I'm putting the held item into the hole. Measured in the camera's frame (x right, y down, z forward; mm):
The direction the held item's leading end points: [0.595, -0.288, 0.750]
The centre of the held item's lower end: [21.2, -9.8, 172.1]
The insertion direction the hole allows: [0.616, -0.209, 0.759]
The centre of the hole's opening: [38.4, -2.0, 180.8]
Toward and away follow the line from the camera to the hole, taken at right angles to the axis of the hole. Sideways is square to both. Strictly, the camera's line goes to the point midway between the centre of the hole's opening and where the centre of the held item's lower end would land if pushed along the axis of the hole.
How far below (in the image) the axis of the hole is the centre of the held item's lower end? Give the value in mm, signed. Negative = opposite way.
-13.1
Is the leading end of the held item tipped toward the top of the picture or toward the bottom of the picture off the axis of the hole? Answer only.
up
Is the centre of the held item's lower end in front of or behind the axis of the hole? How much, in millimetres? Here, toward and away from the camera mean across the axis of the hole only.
behind, 4.3 mm
